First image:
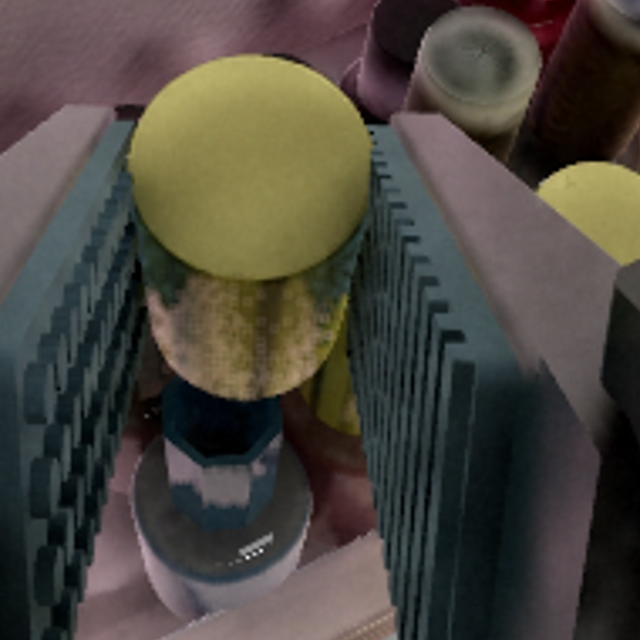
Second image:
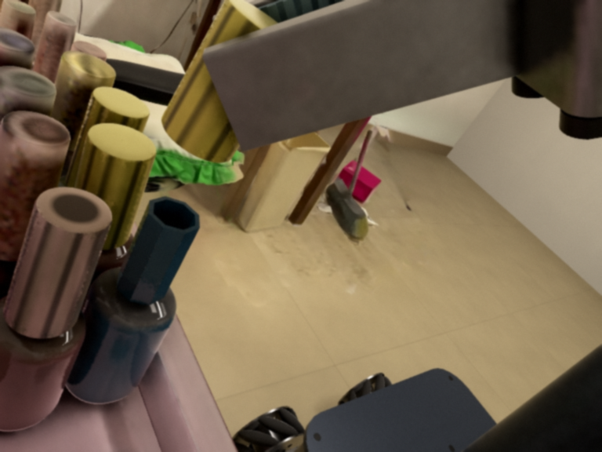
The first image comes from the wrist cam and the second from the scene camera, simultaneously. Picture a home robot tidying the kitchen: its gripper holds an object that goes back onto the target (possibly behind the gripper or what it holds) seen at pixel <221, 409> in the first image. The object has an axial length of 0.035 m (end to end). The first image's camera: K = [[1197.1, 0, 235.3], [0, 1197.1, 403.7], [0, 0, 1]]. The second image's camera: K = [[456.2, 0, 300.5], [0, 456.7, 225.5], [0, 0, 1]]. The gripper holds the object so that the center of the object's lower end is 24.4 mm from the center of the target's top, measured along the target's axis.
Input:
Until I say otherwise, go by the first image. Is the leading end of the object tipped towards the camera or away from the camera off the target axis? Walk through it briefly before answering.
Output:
If it were straight, the object would be seen about 25° from end-on
It's seen about 20° from end-on
Its rear end leans 25 - 20 = 5° towards the camera, so its leading end points away from the camera
Answer: Away

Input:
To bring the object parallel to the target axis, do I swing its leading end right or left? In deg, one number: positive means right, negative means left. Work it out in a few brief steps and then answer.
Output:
Leading end at (245, 308)
30 mm back along its center line: (250, 190)
If it were straight, that would be at (252, 160)
The difference has a component of 1.4 px left
At about 11.61 px/mm, that's 1.4 / 11.61 = 0.1 mm
Its rear end leans asin(0.1 / 30) = 0° that way
Answer: 0

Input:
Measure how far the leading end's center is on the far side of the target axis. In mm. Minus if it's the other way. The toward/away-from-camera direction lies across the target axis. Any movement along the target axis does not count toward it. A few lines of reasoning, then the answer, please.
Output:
The first image: leading end at (245, 308), target at (221, 409)
The second image: leading end at (197, 138), target at (175, 214)
Let g be the gap along the axis, d the offset away from the first image's camera, and s the offset to the right in the first image
s ≈ 2.5 mm
In the first image it looks 11.1 mm out along the axis: 0.35 g + 0.94 d - 0.02 s = 11.1
In the second image it looks 21.2 mm out along the axis: 0.82 g - 0.07 d + 0.57 s = 21.2
Solving: g = 24.4 mm, d = 2.8 mm
Answer: 2.8

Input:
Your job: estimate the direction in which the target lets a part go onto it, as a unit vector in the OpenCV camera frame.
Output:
[-0.01, 0.35, 0.94]

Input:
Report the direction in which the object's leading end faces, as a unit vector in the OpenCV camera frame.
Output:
[-0.01, 0.26, 0.96]

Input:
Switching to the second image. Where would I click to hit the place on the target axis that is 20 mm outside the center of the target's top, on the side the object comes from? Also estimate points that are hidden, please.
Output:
(200, 159)

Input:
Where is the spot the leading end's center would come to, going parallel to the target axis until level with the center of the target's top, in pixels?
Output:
(166, 206)

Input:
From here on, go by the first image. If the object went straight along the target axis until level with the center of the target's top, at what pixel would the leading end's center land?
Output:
(241, 389)

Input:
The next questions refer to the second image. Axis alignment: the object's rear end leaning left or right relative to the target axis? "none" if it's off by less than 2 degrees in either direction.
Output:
Right

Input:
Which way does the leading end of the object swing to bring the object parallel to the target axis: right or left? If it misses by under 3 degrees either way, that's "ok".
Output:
Right
